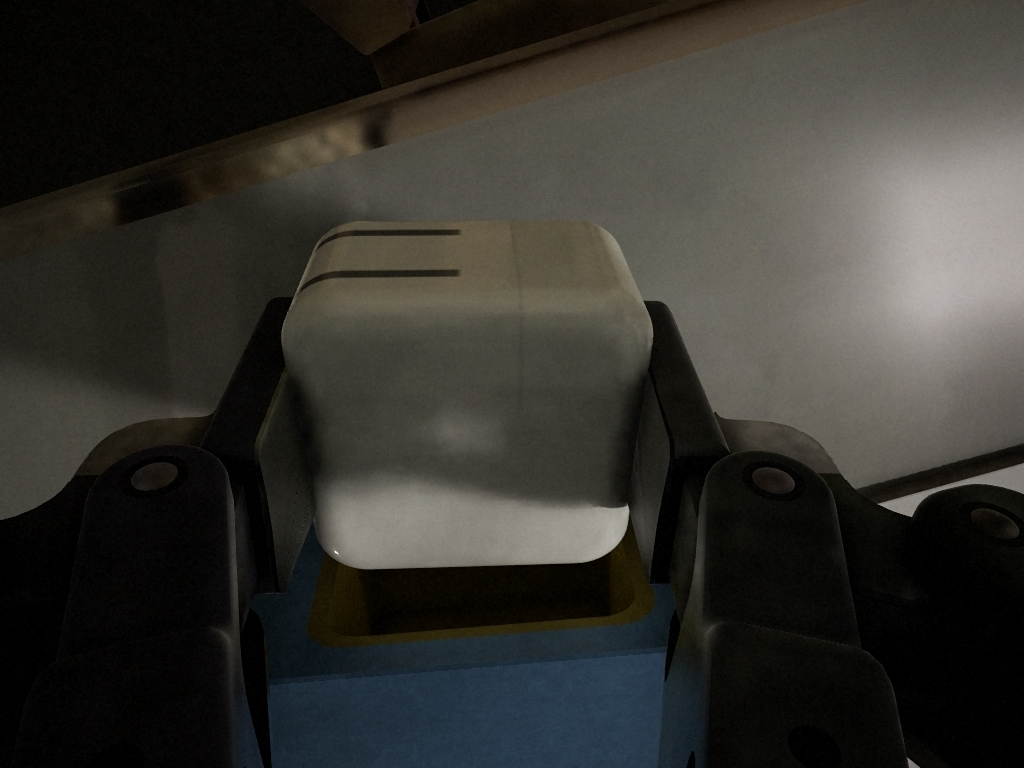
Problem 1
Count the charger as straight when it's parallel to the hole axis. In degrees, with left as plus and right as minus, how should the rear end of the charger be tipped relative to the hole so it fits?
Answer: +4°

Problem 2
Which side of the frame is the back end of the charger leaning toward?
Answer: Right

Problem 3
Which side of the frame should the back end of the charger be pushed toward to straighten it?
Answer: Left

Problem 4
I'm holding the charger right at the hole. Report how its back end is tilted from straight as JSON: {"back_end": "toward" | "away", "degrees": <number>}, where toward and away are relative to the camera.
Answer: {"back_end": "toward", "degrees": 4}
